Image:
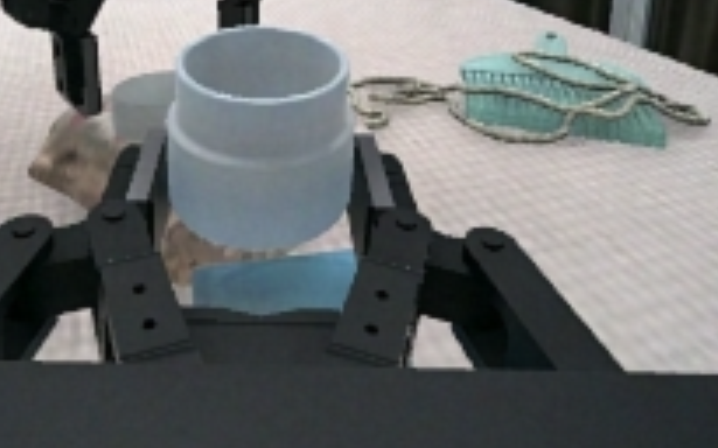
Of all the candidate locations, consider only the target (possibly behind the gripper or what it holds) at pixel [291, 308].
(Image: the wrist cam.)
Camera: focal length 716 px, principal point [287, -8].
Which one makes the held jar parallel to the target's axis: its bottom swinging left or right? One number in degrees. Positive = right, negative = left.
2
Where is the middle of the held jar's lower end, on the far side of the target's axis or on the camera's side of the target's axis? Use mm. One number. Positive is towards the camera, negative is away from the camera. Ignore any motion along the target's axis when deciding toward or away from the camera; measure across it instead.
-12.4
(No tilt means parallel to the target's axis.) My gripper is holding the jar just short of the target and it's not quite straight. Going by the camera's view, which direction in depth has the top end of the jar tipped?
Toward the camera
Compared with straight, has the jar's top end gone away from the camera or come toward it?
Toward
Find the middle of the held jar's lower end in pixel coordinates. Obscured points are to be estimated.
[260, 191]
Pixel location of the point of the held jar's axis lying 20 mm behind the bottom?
[261, 129]
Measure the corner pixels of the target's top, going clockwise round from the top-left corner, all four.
[191, 267], [355, 247], [412, 358], [206, 390]
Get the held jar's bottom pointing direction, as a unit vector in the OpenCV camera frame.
[-0.03, 0.93, 0.36]
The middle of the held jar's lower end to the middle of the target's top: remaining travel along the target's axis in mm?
28.4 mm
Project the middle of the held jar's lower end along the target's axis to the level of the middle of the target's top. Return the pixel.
[261, 280]
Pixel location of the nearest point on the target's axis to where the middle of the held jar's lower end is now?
[291, 214]
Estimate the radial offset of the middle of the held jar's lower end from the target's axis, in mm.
14.9
